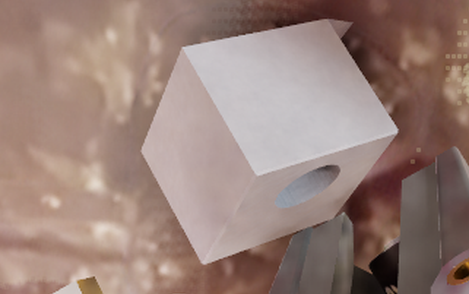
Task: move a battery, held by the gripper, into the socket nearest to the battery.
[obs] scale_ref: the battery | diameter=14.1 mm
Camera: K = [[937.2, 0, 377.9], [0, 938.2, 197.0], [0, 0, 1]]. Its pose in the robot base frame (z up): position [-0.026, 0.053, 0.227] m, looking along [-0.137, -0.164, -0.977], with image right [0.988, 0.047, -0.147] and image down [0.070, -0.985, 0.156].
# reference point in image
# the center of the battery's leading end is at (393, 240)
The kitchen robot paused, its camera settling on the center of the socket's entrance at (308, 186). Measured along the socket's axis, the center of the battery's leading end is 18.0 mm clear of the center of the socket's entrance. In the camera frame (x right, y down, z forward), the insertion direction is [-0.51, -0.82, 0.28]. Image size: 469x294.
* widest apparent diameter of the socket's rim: 75 px
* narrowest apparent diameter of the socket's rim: 24 px
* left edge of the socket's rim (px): (275, 206)
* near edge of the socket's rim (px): (300, 176)
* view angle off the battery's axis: 84.1°
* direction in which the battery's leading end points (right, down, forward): [-0.53, -0.83, 0.15]
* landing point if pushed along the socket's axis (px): (348, 166)
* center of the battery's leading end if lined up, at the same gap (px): (352, 262)
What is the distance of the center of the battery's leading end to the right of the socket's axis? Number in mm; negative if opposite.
9.0
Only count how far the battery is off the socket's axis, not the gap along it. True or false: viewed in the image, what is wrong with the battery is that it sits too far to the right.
True
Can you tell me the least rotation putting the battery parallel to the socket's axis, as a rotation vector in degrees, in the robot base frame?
[-6, -4, 1]
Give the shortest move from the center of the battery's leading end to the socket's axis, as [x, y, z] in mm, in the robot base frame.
[-7.2, -4.0, 4.3]
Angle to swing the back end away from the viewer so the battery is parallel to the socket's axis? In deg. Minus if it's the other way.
-7.4
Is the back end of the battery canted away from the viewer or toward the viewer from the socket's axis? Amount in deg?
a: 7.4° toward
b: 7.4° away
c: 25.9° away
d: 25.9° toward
b
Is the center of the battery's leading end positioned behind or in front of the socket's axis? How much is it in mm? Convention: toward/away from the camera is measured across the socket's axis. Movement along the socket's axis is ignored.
behind, 2.3 mm
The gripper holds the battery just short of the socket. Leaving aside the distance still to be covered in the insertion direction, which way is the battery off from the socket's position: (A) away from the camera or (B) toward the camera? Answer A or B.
A
